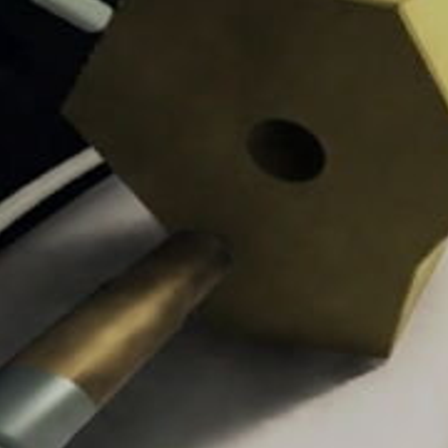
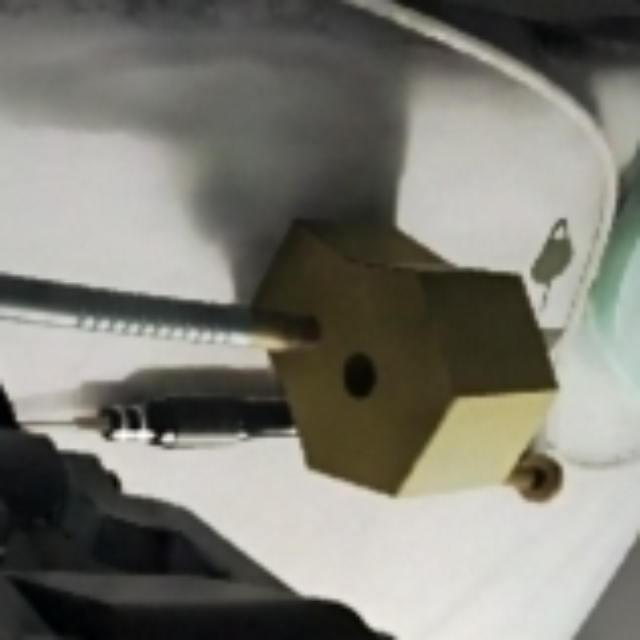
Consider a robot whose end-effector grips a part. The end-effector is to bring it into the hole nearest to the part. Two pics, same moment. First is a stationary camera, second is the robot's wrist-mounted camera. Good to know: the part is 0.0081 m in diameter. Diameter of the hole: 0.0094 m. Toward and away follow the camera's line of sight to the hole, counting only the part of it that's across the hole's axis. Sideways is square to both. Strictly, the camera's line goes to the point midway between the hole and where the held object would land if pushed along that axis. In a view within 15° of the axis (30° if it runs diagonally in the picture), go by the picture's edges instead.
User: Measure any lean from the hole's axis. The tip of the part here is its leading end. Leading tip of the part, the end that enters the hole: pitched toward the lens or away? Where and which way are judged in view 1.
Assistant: Toward the lens
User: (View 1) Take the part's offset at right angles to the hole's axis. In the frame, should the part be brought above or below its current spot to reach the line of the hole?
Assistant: Above
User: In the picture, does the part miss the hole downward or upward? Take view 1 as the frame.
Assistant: It misses downward in the picture.
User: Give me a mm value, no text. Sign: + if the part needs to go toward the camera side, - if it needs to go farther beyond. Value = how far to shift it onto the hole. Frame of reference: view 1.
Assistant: 9.4
